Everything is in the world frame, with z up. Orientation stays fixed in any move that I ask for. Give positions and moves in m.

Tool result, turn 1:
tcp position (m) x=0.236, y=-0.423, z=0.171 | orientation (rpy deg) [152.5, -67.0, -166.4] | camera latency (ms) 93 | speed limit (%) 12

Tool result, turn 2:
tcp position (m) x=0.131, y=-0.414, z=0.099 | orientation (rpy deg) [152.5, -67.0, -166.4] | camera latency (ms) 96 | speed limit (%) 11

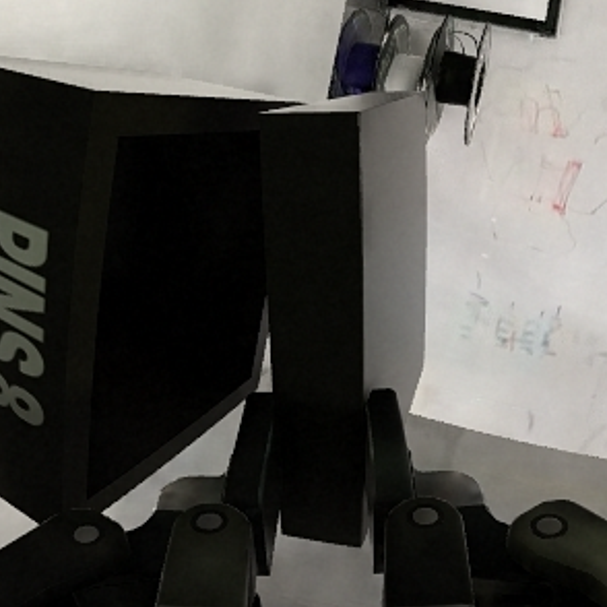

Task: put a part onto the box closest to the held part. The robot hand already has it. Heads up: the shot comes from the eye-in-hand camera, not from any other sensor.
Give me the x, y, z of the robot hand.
x=0.131, y=-0.414, z=0.099
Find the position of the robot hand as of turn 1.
x=0.236, y=-0.423, z=0.171
